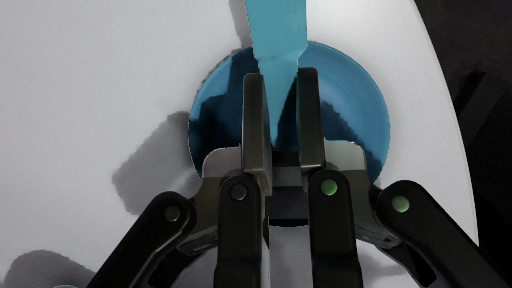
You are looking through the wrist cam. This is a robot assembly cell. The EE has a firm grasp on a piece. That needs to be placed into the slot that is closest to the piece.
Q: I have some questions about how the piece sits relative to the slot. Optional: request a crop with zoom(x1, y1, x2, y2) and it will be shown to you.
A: zoom(210, 50, 360, 200)
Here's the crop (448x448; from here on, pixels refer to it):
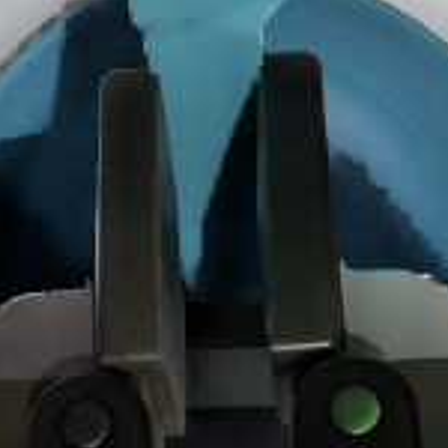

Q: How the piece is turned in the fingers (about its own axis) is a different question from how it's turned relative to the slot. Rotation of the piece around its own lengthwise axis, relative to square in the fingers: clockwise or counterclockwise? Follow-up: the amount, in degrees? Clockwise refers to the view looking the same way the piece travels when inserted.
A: clockwise, 3 degrees

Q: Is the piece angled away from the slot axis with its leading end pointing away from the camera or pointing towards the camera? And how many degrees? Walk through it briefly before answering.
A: If it were straight, the piece would be seen about 37° from end-on
It's seen about 33° from end-on
Its rear end leans 37 - 33 = 4° towards the camera, so its leading end points away from the camera
Final answer: away, 4 degrees

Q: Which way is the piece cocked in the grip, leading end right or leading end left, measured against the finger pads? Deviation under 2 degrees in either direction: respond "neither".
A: neither

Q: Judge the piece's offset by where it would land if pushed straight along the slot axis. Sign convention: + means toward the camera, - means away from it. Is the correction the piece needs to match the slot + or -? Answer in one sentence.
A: The correction is -.

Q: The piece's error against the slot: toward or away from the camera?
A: Toward

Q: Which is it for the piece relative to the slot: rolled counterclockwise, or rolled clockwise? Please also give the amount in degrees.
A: clockwise, 1 degree
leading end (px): [234, 297]
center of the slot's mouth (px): [234, 323]
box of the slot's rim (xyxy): [171, 297, 298, 350]
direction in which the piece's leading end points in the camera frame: [0.13, 0.55, 0.82]
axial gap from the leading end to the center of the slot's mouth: 10.7 mm
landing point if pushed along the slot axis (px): [240, 340]
